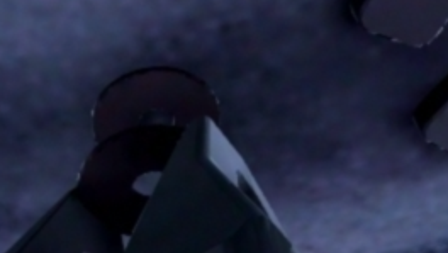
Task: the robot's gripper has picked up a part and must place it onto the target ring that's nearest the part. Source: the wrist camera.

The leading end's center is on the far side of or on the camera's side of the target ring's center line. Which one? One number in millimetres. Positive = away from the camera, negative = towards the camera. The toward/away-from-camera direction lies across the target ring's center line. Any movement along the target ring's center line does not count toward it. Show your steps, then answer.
Leading end at (152, 180), target ring at (156, 123)
Gap along the axis ≈ 23.1 mm
Pushed straight on, it lands at (144, 107)
Its miss has a component of 17.4 px towards the camera
Scale that way ≈ 3.44 px/mm
Offset = 17.4 / 3.44 = 5.1 mm
So: -5.1
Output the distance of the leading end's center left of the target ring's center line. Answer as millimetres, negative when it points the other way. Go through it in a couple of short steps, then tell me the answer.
Leading end at (152, 180), target ring at (156, 123)
Gap along the axis ≈ 23.1 mm
Pushed straight on, it lands at (144, 107)
Its miss has a component of 10.1 px left
Scale that way ≈ 4.47 px/mm
Offset = 10.1 / 4.47 = 2.3 mm
So: +2.3
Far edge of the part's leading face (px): (158, 230)
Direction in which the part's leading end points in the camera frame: [-0.13, -0.61, 0.78]
